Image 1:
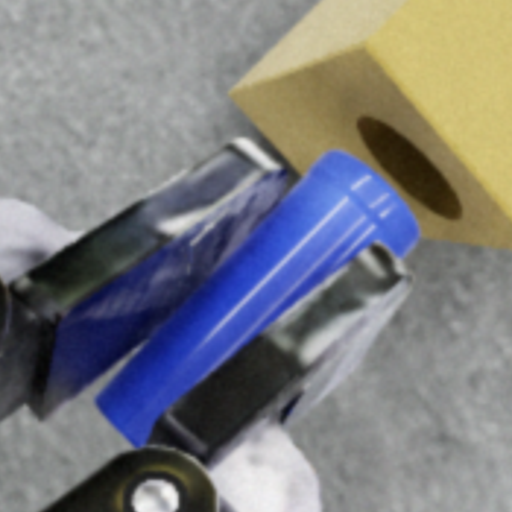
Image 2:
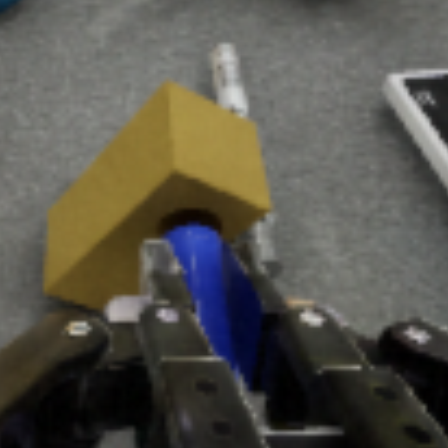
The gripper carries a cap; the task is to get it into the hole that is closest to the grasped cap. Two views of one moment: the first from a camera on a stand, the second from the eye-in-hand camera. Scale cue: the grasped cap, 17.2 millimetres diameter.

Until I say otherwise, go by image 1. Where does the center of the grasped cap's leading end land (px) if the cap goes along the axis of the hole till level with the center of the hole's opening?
(406, 161)

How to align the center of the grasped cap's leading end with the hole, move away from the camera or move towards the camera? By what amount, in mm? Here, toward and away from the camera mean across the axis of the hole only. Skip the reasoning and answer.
Away, 1.7 mm

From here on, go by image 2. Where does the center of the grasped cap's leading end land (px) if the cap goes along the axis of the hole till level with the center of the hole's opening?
(188, 225)

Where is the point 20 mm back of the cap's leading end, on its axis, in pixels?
(197, 302)

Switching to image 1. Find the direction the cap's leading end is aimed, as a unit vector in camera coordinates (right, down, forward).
[0.68, -0.72, 0.13]

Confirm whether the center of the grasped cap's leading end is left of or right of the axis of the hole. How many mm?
Left, 1.0 mm

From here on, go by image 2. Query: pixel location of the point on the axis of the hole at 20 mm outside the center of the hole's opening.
(194, 287)

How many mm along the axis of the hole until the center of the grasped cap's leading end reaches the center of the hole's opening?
6.0 mm

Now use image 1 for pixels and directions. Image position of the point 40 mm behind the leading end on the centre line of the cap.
(164, 412)

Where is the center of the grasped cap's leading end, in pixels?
(375, 193)

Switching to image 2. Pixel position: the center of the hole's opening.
(189, 229)

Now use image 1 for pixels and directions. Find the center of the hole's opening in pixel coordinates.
(408, 169)

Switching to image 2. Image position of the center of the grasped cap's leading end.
(189, 241)

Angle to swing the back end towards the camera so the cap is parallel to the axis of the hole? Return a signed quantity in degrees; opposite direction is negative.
-0.7

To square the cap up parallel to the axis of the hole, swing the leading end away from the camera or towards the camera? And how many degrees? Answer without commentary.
Towards, 0.7 degrees
